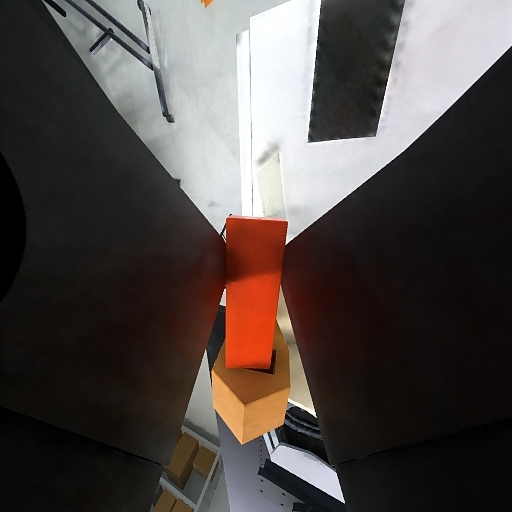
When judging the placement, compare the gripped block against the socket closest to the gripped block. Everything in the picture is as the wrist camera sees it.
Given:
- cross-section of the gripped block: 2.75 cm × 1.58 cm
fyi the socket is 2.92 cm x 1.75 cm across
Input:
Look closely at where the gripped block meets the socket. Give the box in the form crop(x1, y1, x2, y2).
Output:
crop(190, 210, 380, 400)
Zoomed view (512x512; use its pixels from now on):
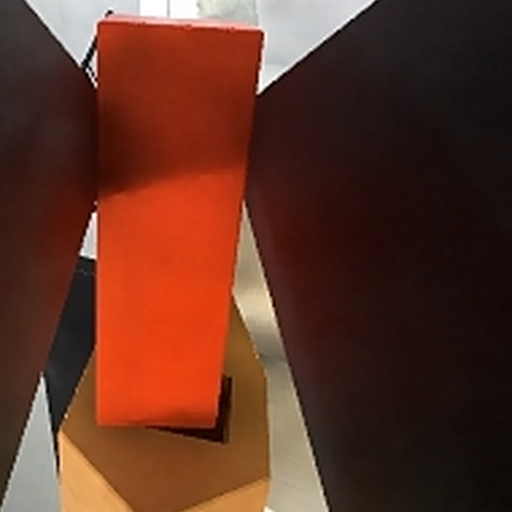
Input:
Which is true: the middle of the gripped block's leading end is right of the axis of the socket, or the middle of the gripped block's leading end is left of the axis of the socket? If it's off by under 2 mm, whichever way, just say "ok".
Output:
left
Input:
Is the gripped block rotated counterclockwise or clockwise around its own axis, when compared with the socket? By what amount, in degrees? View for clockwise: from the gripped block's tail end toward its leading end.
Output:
counterclockwise, 11 degrees
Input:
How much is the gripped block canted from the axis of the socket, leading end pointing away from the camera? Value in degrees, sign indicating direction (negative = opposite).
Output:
-1
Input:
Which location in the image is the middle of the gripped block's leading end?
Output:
[157, 396]
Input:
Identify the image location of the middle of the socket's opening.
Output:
[171, 396]
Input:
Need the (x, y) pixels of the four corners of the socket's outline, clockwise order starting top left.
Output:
[125, 356], [232, 376], [228, 444], [103, 418]
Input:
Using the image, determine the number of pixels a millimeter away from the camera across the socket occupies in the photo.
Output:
3.8
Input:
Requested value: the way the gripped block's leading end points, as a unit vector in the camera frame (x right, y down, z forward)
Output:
[-0.06, 0.95, 0.32]
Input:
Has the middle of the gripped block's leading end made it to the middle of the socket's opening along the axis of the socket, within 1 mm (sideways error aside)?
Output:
yes
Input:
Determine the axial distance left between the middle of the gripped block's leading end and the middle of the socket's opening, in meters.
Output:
0.0006 m
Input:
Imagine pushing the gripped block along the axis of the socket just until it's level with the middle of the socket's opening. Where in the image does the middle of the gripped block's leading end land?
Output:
[157, 397]
